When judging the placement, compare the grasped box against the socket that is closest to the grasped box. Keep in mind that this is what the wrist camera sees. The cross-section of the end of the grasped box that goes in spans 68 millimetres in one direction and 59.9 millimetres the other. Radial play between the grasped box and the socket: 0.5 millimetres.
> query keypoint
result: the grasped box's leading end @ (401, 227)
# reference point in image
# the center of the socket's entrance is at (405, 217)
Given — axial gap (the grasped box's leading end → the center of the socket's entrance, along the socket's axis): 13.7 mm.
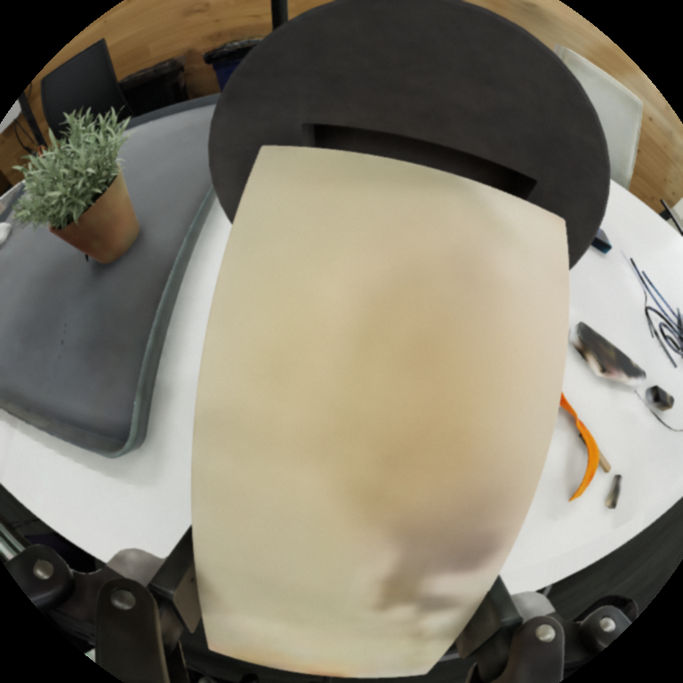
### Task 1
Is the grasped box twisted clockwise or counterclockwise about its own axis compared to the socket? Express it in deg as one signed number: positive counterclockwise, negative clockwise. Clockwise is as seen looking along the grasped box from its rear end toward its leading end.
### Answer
-1

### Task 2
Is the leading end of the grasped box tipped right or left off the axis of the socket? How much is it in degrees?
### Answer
right, 1 deg

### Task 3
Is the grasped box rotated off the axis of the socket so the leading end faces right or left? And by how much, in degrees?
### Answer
right, 1 deg

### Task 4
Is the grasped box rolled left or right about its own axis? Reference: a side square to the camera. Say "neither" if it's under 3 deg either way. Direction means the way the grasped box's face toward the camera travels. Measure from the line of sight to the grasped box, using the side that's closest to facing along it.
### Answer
right

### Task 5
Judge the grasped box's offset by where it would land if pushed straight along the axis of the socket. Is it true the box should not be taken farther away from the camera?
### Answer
No

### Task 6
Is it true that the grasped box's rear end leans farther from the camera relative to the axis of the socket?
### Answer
yes
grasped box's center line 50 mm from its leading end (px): (373, 404)
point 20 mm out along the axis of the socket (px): (401, 261)
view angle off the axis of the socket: 41 deg
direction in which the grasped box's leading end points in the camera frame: [0.18, -0.98, 0.04]
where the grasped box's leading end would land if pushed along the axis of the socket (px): (404, 199)
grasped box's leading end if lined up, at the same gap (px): (402, 246)
